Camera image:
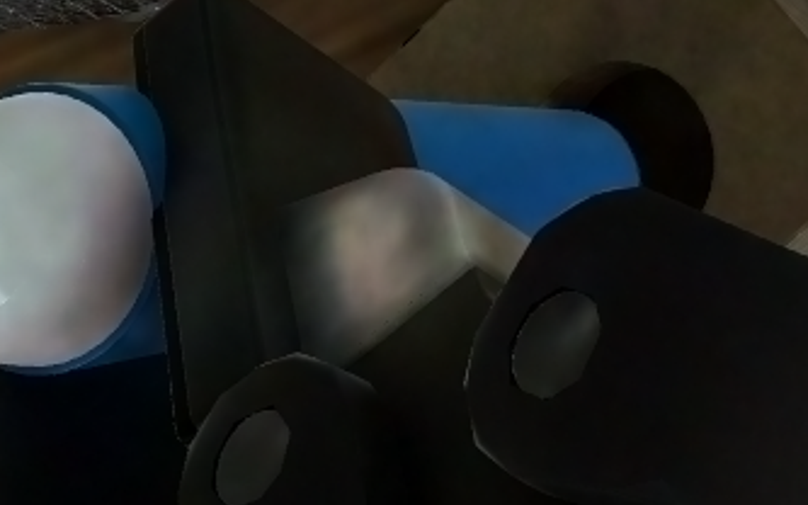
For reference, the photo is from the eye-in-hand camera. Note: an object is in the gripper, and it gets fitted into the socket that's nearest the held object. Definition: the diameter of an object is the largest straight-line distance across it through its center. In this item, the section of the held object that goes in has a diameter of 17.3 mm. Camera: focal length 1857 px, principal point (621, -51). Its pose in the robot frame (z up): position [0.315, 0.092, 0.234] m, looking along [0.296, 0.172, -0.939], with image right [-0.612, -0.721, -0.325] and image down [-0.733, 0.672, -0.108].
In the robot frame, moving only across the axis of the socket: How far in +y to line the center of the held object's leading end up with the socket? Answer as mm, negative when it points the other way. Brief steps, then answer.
Move down in the image ≈ -2.8 mm, along [-0.77, 0.63, 0.00]
Move away from the camera ≈ -4.5 mm, along [0.63, 0.77, 0.00]
y: -2.8 × 0.63 + -4.5 × 0.77 = -5.2 mm
Answer: -5.2
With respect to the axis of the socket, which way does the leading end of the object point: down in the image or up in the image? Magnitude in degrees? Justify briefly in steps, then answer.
Leading end at (568, 186)
50 mm back along its center line: (371, 201)
If it were straight, that would be at (367, 193)
The difference has a component of 8.6 px down in the image
At about 11.56 px/mm, that's 8.6 / 11.56 = 0.7 mm
Its rear end leans asin(0.7 / 50) = 1° that way, so its leading end points up in the image
Answer: Up, 1°
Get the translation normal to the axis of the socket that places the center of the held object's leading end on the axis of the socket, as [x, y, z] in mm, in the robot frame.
[-0.7, -5.2, 0.0]
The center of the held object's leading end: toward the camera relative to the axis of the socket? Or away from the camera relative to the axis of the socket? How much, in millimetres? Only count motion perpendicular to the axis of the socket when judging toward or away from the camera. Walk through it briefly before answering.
Leading end at (568, 186), socket at (617, 161)
Gap along the axis ≈ 4.1 mm
Pushed straight in, it lands at (581, 186)
Its miss has a component of 37.1 px away from the camera
Scale that way ≈ 8.23 px/mm
Offset = 37.1 / 8.23 = 4.5 mm
Answer: Away, 4.5 mm
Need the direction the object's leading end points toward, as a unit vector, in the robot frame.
[0.02, 0.00, -1.00]
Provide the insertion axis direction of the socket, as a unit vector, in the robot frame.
[0.00, 0.00, -1.00]
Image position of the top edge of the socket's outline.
(616, 60)
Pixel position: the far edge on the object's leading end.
(497, 187)
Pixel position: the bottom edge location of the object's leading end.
(569, 264)
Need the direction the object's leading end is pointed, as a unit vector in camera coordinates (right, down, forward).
[0.32, 0.09, 0.94]
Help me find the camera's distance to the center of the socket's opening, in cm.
21.3 cm
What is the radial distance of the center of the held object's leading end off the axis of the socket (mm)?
5.3 mm
